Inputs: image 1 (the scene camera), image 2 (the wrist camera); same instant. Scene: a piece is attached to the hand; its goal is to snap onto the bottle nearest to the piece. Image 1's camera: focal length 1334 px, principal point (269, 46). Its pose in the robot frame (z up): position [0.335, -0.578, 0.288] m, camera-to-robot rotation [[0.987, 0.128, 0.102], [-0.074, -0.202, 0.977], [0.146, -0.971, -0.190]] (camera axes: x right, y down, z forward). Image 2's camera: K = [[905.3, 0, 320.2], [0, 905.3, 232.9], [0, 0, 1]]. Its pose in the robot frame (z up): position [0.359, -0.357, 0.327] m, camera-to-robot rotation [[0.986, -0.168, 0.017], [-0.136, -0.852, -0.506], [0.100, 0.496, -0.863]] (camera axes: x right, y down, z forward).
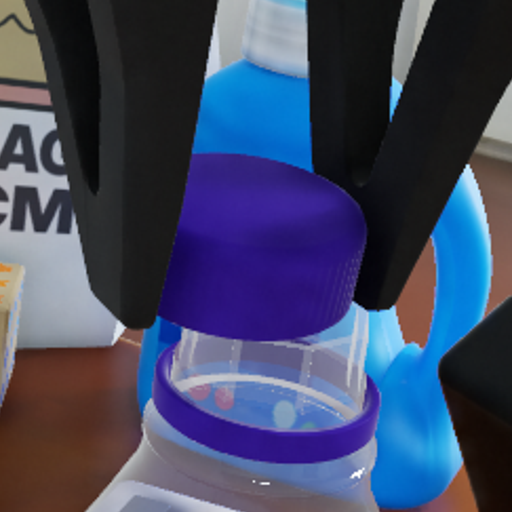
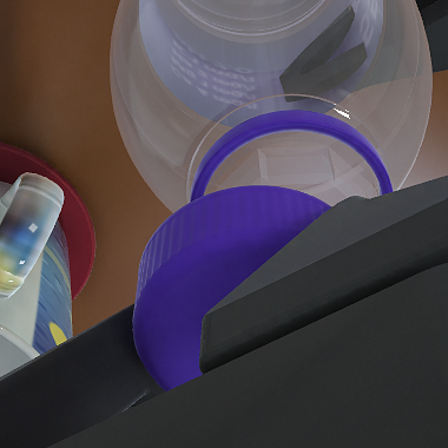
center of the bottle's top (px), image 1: (279, 307)
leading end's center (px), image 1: (234, 279)
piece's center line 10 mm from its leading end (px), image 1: (247, 207)
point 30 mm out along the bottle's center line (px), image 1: (315, 77)
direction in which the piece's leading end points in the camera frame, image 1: [-0.16, 0.94, 0.30]
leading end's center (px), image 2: (254, 279)
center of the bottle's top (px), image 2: (298, 251)
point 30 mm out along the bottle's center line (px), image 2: (320, 399)
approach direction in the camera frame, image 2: [-0.10, -0.50, 0.86]
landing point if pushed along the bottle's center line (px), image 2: (253, 265)
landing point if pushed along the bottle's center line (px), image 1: (231, 305)
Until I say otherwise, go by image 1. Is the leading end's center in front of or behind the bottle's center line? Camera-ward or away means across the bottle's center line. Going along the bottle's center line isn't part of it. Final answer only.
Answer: in front
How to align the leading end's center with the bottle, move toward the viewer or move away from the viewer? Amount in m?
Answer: 0.0018 m away
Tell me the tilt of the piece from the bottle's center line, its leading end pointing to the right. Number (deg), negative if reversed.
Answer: -1
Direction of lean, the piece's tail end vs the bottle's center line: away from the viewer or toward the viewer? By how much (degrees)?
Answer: 7° toward
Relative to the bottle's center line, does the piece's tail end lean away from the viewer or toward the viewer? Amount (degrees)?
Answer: 7° toward
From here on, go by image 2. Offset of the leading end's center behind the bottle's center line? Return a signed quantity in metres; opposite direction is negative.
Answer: 0.0015
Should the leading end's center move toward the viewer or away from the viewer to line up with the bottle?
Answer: toward
